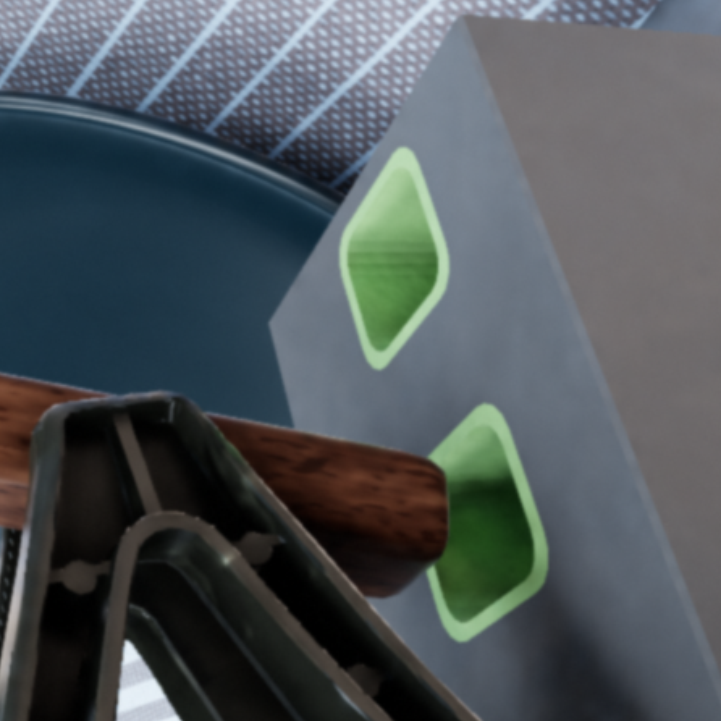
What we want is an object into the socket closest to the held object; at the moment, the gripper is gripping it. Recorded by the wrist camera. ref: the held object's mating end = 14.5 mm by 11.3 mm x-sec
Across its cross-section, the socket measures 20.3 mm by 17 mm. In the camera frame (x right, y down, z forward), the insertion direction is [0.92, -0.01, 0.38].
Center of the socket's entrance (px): (471, 525)
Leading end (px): (424, 533)
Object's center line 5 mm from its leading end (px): (377, 524)
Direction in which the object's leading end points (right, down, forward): [0.95, 0.22, 0.23]
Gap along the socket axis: 10 mm
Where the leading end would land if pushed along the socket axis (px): (506, 524)
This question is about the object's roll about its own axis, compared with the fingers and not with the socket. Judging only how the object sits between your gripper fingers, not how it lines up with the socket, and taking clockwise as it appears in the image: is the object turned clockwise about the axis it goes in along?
Yes
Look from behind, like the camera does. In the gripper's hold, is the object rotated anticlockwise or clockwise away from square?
It's rotated clockwise by 2.1 degrees.
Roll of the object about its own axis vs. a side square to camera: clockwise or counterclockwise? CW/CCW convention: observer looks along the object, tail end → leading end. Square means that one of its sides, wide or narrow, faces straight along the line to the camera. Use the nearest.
Counterclockwise
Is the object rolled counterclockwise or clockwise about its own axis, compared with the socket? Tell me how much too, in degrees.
0.0°
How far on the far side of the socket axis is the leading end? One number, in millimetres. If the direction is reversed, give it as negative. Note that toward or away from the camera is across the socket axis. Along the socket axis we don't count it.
-7
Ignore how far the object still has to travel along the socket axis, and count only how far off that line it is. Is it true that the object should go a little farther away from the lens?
Yes
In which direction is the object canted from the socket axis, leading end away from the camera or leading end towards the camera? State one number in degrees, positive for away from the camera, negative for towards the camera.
-5.6
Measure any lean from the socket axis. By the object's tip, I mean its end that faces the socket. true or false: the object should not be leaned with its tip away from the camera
false
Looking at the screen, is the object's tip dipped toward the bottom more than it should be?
Yes
